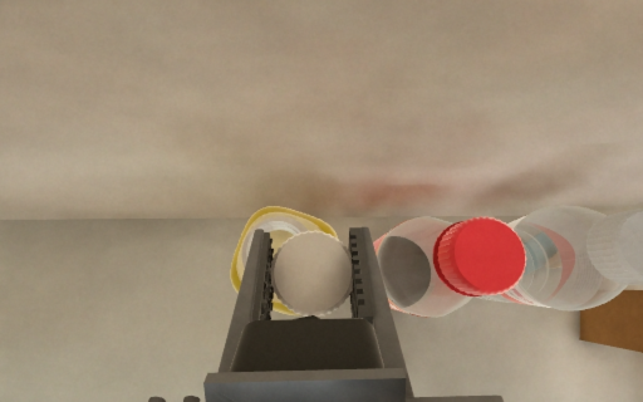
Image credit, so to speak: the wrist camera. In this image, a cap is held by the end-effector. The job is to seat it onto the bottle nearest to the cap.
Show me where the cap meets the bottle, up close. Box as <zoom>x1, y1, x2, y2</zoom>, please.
<zoom>210, 152, 460, 402</zoom>
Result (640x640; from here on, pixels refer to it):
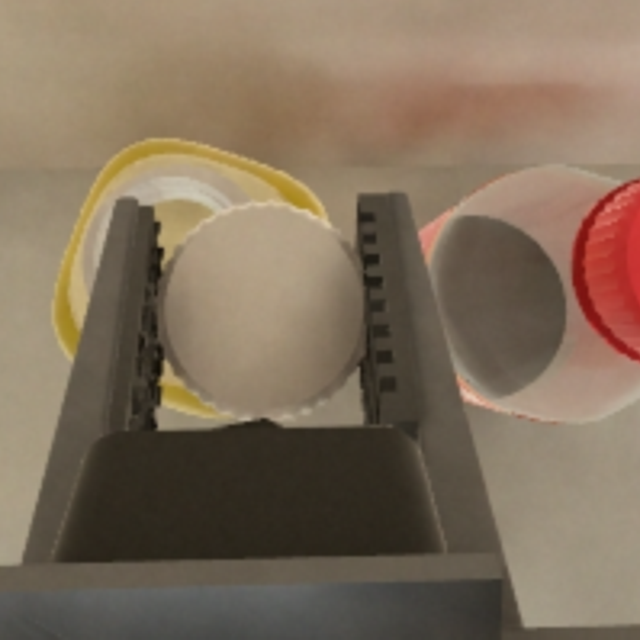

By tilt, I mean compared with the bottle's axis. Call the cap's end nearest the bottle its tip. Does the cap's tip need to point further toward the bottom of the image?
No

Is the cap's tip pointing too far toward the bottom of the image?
Yes

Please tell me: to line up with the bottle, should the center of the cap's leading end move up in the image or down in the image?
Up

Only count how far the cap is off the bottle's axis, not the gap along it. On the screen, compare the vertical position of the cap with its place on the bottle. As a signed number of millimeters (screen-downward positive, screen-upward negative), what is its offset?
+11 mm

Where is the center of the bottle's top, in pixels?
[171, 251]

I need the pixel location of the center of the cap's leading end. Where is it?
[264, 318]

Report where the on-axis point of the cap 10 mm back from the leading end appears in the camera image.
[264, 310]

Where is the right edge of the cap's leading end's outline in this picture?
[365, 318]

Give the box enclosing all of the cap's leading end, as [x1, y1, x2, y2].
[164, 220, 364, 423]

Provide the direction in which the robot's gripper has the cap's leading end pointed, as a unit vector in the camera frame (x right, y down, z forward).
[-0.01, 0.31, 0.95]

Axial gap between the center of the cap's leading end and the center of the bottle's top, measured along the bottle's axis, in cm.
Unclear from nearly end-on: roughly 0 to 1.4 cm. A look from the side would help.

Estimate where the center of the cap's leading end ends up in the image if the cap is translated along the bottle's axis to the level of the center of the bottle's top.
[264, 320]
